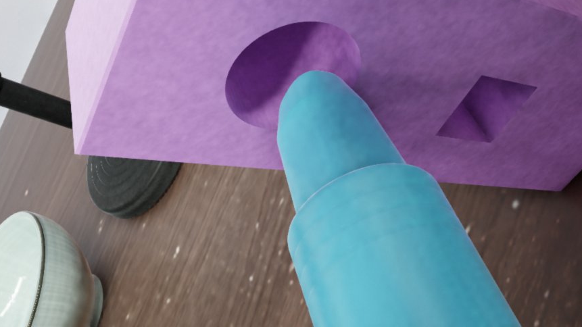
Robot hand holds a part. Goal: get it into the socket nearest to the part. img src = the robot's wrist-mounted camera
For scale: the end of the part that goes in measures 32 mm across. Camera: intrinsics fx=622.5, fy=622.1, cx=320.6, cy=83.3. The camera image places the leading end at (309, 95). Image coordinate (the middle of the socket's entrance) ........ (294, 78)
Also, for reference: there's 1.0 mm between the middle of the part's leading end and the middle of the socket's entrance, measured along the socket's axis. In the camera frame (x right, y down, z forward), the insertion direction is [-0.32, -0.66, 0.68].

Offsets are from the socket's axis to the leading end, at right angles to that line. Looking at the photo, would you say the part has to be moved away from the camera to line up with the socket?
No
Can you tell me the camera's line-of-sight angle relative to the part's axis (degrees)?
47.0 deg
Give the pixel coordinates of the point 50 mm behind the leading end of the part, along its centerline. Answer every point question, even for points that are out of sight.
(390, 278)
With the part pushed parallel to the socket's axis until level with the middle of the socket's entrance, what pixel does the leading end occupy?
(308, 92)
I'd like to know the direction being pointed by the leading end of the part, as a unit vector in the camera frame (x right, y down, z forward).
[-0.31, -0.66, 0.69]
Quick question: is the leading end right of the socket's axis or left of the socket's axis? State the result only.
right
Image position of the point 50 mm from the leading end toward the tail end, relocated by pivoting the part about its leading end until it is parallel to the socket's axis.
(394, 278)
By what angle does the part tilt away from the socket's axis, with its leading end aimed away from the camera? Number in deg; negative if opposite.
+0.8
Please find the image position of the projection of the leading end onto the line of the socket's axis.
(296, 81)
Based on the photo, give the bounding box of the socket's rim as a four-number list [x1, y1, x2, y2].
[225, 21, 360, 128]
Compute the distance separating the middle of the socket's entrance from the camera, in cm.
14.4 cm
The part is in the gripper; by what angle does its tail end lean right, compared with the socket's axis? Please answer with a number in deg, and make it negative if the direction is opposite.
-0.8
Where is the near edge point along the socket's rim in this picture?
(272, 30)
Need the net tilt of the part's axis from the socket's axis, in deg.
1.1 deg
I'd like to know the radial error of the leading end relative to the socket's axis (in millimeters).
6 mm
